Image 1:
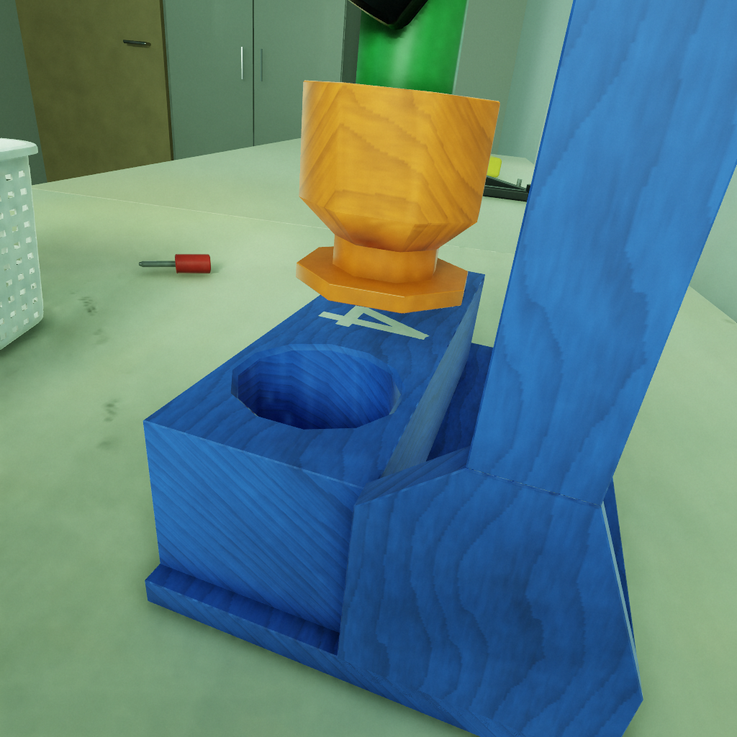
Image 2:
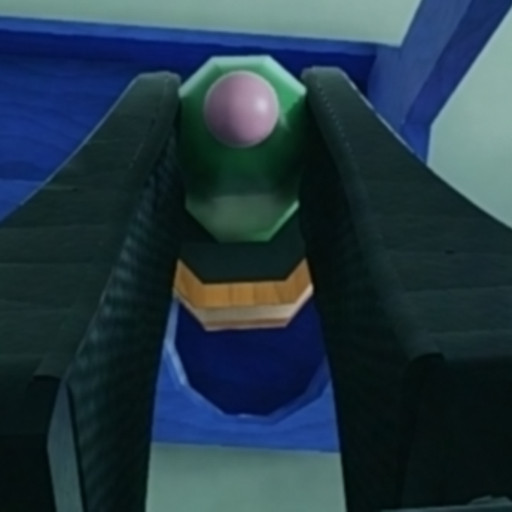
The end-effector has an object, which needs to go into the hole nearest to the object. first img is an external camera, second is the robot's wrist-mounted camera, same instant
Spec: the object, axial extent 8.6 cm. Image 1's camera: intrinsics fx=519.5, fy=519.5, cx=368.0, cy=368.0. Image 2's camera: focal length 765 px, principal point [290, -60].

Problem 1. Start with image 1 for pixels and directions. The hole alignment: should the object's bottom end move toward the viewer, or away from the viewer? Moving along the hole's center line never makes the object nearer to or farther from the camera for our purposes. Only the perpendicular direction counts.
away
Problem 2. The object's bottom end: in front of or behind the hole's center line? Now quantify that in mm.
in front, 0.9 mm
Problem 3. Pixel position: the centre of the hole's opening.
[319, 380]
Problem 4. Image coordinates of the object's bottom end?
[383, 282]
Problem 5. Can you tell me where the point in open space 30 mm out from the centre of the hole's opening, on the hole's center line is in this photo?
[325, 275]
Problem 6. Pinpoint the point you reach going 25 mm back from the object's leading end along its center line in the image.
[395, 176]
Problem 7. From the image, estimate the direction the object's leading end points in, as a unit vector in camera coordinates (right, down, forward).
[-0.10, 0.89, 0.45]
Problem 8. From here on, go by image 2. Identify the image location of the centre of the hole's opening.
[253, 312]
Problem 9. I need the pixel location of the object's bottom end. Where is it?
[244, 228]
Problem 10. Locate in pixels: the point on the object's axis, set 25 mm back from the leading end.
[243, 203]
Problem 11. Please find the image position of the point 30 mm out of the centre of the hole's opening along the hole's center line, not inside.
[256, 297]
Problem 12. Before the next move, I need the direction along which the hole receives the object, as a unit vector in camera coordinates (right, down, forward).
[-0.06, 0.52, 0.85]
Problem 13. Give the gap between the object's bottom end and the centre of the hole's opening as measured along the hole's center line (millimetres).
30.0 mm
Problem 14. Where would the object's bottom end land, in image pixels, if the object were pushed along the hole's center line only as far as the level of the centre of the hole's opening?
[243, 251]
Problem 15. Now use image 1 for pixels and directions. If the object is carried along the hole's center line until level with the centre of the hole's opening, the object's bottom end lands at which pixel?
[371, 386]
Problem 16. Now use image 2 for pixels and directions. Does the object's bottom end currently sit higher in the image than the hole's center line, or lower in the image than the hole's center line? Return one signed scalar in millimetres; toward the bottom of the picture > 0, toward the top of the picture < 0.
-14.1
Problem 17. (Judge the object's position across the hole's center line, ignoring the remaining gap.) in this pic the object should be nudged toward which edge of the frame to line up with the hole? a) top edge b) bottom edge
b
